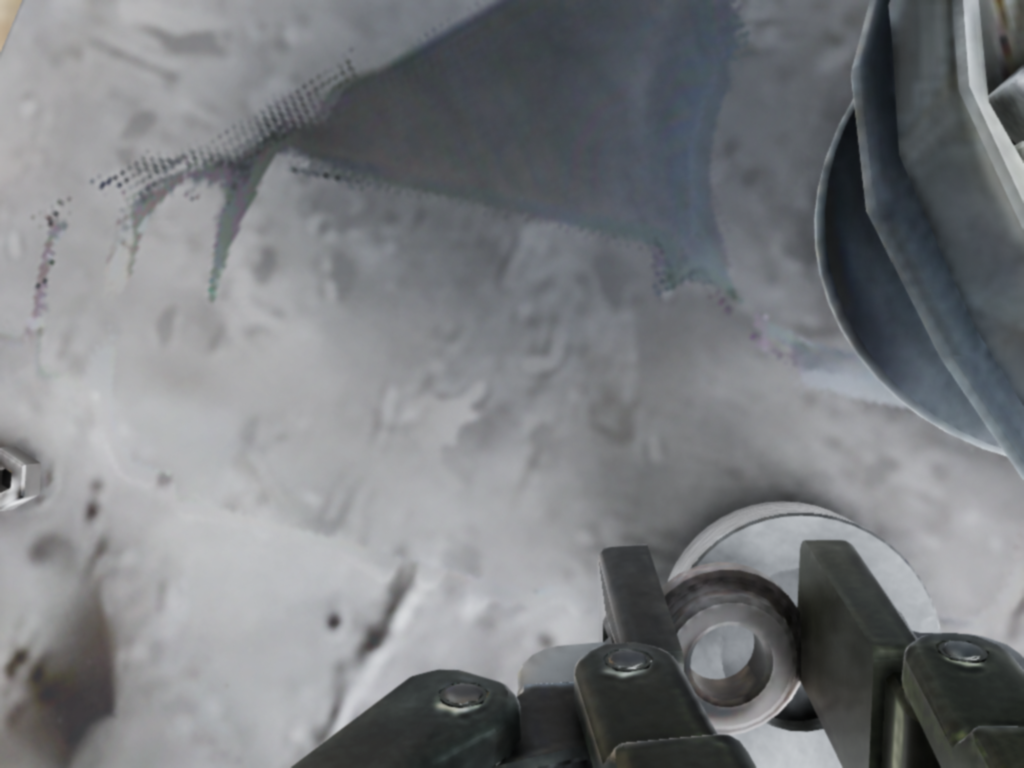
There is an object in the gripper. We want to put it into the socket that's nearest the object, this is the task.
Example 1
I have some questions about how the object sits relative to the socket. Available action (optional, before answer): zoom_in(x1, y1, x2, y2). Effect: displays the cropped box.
zoom_in(370, 188, 950, 768)
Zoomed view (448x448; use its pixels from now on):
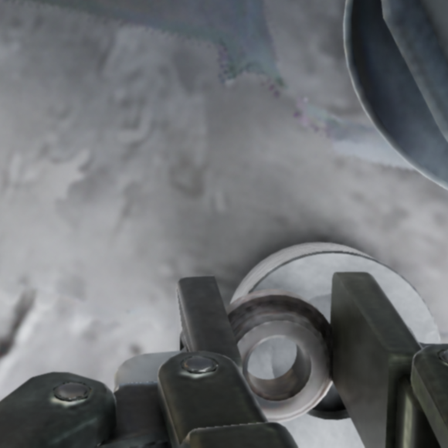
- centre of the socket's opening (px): [334, 356]
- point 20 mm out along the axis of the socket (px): [352, 380]
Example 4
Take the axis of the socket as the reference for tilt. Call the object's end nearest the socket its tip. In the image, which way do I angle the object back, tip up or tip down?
Tip down
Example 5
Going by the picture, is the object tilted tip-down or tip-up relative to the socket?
tip-up
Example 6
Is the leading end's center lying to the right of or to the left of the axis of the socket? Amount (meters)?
left, 0.014 m
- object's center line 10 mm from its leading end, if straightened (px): [272, 362]
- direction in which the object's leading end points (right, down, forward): [0.00, -0.08, 1.00]
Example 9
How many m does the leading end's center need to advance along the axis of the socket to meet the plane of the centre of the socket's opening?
Hard to tell when looking along the axis: probably 0.000 to 0.016 m. A look from the side would settle it.
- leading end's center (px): [268, 350]
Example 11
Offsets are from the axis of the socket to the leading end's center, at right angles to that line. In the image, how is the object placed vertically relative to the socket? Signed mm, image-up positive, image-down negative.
+3 mm
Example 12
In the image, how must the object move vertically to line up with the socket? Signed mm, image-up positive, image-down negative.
-3 mm
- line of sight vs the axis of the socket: 15 degrees
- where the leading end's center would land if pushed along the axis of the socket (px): [264, 341]
